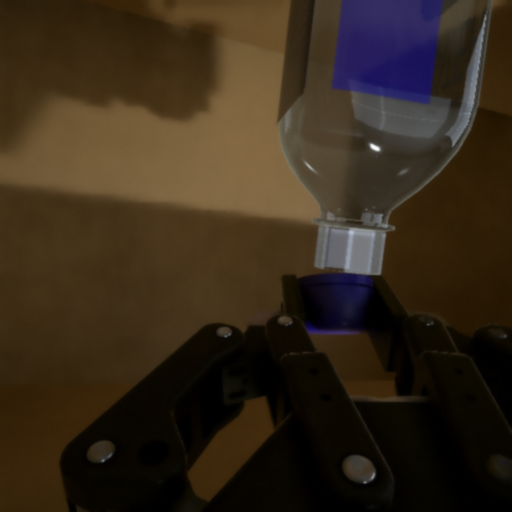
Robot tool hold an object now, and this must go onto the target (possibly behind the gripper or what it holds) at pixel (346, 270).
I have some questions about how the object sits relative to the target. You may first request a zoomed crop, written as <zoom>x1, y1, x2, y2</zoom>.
<zoom>250, 210, 420, 380</zoom>
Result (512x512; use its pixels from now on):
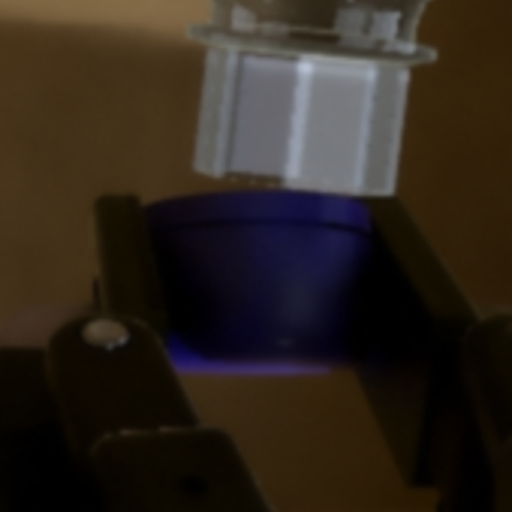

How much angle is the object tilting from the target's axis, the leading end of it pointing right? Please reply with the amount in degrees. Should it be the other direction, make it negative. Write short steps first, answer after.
Leading end at [248, 214]
20 mm back along its center line: [254, 368]
If it were straight, that would be at [230, 363]
The difference has a component of 24.3 px right
At about 7.82 px/mm, that's 24.3 / 7.82 = 3.1 mm
Its rear end leans asin(3.1 / 20) = 9° that way, so its leading end points left
=> -9

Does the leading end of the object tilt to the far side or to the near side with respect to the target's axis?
Far side

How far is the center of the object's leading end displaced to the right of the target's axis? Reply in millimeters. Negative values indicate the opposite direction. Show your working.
Leading end at [248, 214], target at [290, 182]
Gap along the axis ≈ 5.0 mm
Pushed straight on, it lands at [253, 177]
Its miss has a component of 38.1 px left
Scale that way ≈ 7.77 px/mm
Offset = 38.1 / 7.77 = 4.9 mm
=> -4.9
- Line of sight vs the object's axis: 79°
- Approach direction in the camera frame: [0.11, -0.99, -0.05]
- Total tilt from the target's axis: 18°
